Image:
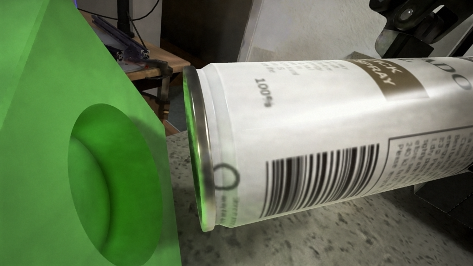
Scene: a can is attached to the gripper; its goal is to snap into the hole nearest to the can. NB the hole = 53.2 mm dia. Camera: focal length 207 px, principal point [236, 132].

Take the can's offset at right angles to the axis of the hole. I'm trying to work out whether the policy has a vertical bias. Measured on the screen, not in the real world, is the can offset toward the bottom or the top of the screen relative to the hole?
Top
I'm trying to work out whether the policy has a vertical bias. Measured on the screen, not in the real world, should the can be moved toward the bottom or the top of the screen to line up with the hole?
Bottom
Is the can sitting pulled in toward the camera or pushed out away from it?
Pulled in toward the camera, 4.7 mm.
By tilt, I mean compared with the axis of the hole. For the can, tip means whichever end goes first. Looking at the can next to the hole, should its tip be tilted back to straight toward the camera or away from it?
Its tip should be tilted back away from the camera.
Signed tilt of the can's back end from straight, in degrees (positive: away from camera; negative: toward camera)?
+12°
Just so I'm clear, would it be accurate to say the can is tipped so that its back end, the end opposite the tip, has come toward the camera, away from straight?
No
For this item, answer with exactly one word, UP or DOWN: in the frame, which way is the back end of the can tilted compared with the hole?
DOWN
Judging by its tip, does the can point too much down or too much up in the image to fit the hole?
up
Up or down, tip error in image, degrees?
Up 9°
